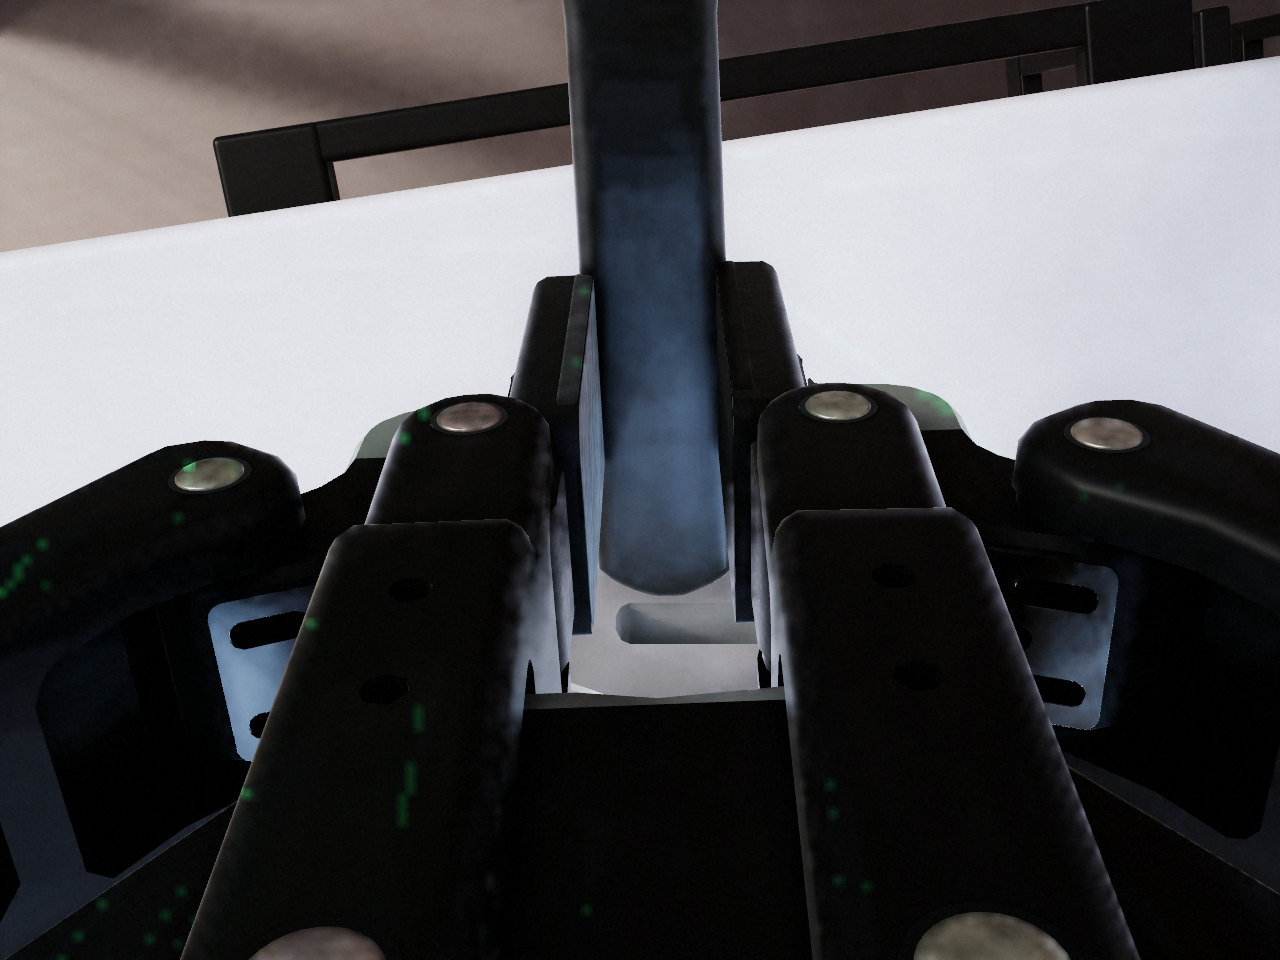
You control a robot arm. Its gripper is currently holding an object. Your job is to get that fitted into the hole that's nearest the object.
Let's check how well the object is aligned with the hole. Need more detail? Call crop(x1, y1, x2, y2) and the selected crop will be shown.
crop(300, 120, 1010, 830)
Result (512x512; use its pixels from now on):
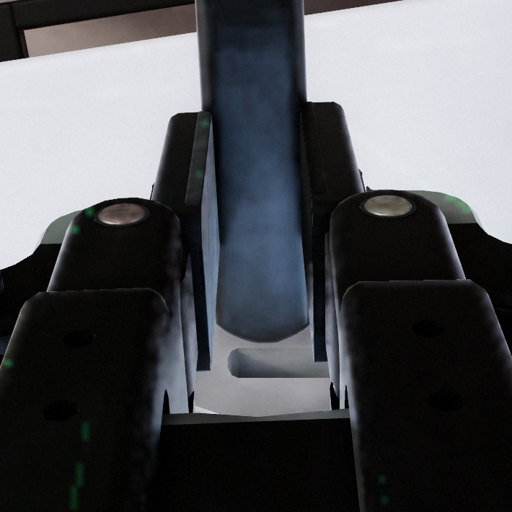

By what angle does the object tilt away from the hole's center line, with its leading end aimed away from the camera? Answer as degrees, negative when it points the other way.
2

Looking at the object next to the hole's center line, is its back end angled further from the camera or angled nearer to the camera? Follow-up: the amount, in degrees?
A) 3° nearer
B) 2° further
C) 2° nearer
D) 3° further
C

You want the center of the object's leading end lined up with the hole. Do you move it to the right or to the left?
right

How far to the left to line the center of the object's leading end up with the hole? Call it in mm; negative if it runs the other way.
-4

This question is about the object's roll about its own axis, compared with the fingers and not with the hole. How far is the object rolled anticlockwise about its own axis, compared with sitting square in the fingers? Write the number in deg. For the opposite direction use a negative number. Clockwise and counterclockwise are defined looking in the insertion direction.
-2

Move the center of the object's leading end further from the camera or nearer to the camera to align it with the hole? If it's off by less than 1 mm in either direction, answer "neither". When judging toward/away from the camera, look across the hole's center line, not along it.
neither

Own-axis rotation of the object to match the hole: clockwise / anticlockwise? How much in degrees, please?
anticlockwise, 3°
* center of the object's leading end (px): [265, 340]
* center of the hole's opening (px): [291, 362]
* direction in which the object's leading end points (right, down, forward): [0.05, 0.87, 0.48]
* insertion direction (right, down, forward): [-0.01, 0.89, 0.46]
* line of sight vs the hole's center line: 56°
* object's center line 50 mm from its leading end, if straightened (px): [271, 37]
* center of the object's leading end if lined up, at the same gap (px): [292, 342]
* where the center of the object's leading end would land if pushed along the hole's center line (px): [264, 360]
